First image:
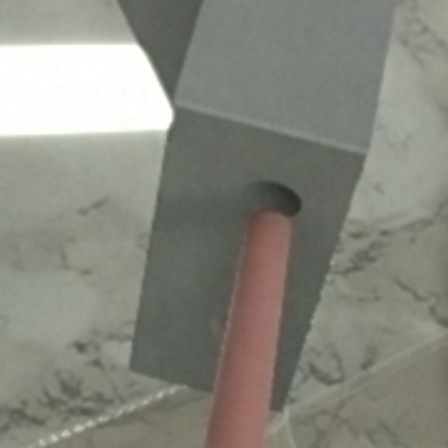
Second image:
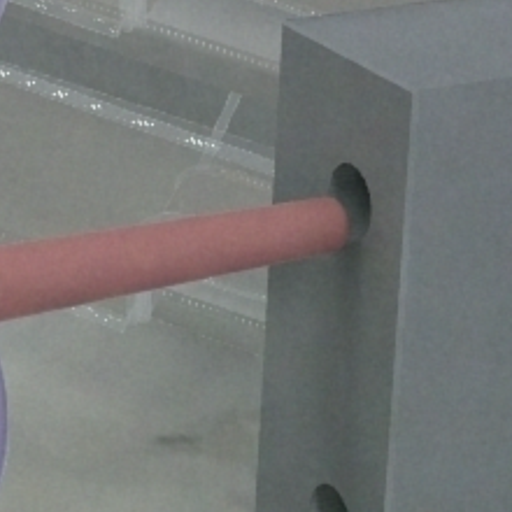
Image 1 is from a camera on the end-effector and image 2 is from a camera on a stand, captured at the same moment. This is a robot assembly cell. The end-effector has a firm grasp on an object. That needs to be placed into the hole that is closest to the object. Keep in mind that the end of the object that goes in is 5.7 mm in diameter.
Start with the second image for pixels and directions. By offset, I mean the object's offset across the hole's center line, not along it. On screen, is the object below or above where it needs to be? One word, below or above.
below
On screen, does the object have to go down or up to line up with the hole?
Up
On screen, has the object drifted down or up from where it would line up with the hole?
Down
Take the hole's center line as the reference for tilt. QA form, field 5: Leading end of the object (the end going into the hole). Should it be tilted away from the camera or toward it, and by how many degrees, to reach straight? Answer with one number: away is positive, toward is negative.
-3.2°
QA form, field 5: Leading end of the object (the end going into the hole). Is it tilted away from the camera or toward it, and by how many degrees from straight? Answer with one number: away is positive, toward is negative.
3.2°
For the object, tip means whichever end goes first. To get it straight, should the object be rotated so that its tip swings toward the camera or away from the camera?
Toward the camera
